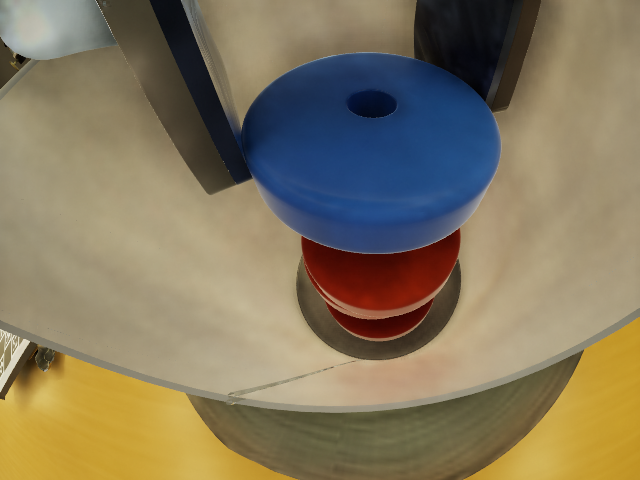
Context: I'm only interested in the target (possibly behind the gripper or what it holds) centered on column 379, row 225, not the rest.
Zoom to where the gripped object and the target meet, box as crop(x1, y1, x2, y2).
crop(230, 20, 550, 340)
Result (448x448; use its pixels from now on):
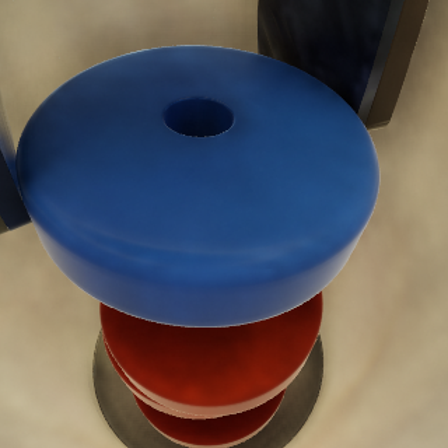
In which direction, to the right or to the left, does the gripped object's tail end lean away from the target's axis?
right
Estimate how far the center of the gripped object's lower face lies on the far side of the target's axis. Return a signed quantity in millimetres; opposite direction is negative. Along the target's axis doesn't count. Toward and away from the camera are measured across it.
0.5
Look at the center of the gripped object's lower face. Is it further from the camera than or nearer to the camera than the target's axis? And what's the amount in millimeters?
further, 0.5 mm
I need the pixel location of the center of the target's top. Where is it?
(209, 288)
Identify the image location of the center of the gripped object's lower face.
(197, 186)
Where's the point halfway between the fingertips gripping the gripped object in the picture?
(168, 126)
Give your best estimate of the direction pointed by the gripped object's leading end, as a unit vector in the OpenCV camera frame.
[0.11, 0.48, 0.87]
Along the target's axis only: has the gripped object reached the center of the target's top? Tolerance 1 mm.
no
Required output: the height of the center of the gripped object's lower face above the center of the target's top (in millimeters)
22.1 mm
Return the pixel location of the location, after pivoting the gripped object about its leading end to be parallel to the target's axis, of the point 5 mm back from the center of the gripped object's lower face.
(192, 153)
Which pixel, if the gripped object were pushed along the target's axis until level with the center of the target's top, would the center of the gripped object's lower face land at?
(208, 285)
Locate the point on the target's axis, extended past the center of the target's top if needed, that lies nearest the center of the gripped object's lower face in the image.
(198, 189)
